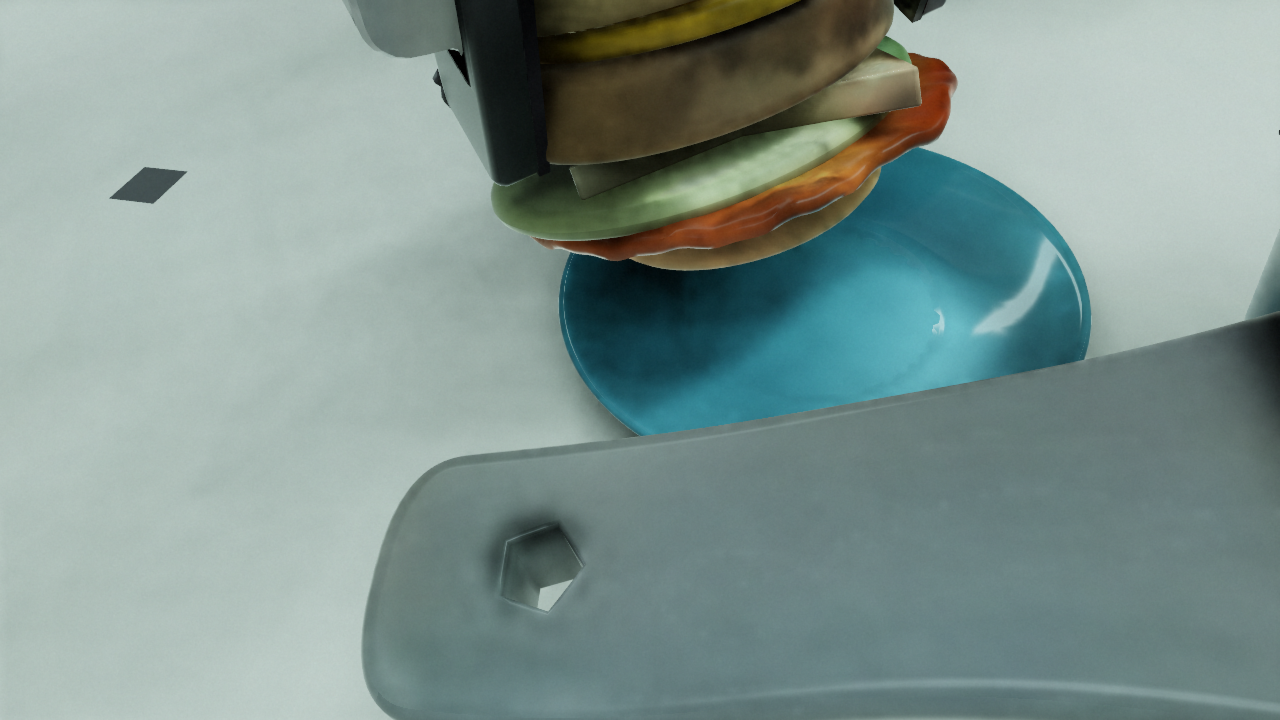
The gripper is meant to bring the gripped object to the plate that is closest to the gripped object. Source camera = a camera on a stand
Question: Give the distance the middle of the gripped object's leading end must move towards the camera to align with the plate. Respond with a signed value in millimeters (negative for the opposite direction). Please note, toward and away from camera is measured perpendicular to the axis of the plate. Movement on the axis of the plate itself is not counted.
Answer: 4
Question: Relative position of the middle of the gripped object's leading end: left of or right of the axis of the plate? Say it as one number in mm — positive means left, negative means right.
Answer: 13
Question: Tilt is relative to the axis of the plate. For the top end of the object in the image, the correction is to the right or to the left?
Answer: right
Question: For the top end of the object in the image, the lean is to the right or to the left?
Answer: left
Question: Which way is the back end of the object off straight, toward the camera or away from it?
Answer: Away from the camera, by 10.6°.
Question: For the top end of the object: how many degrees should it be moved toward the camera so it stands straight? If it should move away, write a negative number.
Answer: +10.6°
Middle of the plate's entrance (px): [808, 275]
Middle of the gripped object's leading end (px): [743, 203]
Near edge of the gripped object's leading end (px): [729, 272]
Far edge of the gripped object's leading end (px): [753, 149]
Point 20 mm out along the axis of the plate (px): [814, 190]
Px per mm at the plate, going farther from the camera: 3.4
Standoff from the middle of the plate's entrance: 14 mm
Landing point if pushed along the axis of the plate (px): [743, 261]
